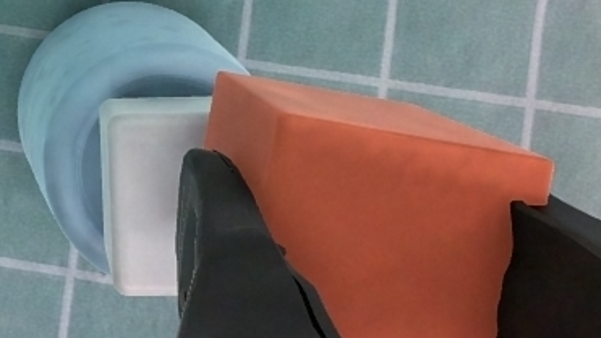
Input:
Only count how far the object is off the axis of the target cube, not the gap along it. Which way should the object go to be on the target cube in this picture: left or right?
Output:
left
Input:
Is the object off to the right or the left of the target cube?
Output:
It's off to the right.
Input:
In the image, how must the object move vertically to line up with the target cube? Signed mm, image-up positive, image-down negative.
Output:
-6.3 mm
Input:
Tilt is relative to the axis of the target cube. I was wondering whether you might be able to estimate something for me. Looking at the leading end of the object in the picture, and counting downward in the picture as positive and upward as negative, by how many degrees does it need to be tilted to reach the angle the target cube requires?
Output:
+4°
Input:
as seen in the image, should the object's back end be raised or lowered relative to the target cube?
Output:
it should be raised.
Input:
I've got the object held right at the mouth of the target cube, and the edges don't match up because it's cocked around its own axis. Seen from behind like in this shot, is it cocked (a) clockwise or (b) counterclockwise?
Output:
a
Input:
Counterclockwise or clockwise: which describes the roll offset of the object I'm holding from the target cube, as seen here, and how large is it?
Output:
Clockwise, 12°.
